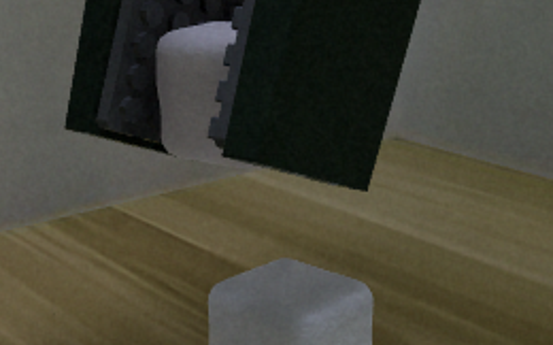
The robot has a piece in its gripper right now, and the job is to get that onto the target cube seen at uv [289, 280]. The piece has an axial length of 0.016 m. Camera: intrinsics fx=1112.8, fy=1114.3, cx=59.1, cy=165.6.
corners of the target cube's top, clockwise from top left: (205, 280), (286, 250), (375, 280), (292, 314)
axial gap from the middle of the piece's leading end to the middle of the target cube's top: 15.9 mm
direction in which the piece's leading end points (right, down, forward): [0.09, 0.96, 0.27]
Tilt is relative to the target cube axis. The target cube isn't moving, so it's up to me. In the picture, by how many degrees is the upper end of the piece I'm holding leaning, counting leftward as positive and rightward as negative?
2°
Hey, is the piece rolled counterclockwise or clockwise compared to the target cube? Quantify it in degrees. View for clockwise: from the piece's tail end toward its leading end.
counterclockwise, 7 deg
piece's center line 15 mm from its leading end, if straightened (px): (232, 38)
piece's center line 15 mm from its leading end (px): (229, 38)
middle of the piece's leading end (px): (235, 155)
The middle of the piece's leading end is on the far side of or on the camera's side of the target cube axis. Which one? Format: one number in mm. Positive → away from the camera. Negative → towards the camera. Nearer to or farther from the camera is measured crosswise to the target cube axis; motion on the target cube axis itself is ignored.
2.6
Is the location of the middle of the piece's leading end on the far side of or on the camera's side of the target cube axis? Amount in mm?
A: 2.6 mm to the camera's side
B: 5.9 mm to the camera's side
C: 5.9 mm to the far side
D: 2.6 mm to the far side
D
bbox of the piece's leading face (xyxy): [157, 136, 315, 177]
